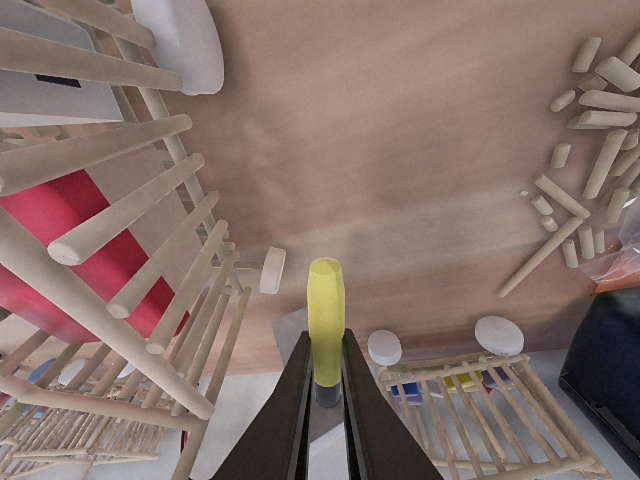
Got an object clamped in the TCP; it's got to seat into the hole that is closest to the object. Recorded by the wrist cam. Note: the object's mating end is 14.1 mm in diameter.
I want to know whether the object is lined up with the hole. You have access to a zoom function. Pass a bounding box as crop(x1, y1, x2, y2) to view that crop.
crop(260, 310, 410, 460)
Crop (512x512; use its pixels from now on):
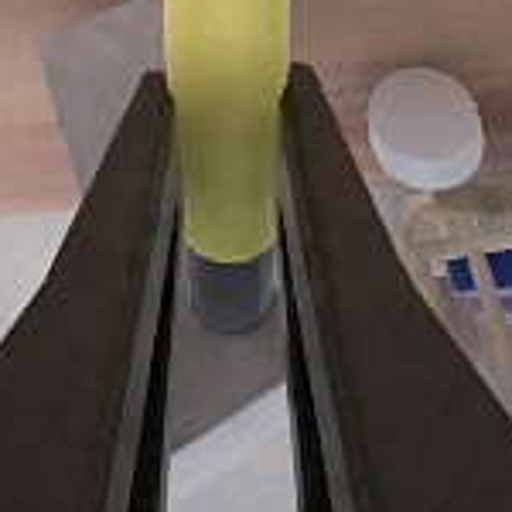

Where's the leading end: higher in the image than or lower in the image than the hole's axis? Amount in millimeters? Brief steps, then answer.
Leading end at x=230, y=281, hole at x=231, y=273
Gap along the axis ≈ 17.7 mm
Pushed straight in, it lands at x=234, y=314
Its miss has a component of 41.4 px toward the bottom of the picture
Scale that way ≈ 6.7 px/mm
Offset = 41.4 / 6.7 = 6.2 mm
Answer: lower, 6.2 mm

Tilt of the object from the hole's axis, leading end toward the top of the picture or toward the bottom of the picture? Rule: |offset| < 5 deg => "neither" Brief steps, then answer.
Leading end at x=230, y=281
50 mm back along its center line: x=221, y=75
If it were straight, that would be at x=214, y=141
The difference has a component of 68.6 px toward the top of the picture
At about 8.11 px/mm, that's 68.6 / 8.11 = 8.5 mm
Its back end leans asin(8.5 / 50) = 10° that way, so its leading end points toward the bottom of the picture
Answer: down
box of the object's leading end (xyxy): [188, 236, 273, 332]
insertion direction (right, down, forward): [0.06, 0.79, 0.61]
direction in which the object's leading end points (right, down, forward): [0.04, 0.88, 0.47]
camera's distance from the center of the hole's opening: 16.0 cm
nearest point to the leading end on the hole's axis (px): x=227, y=237
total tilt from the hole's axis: 10 deg
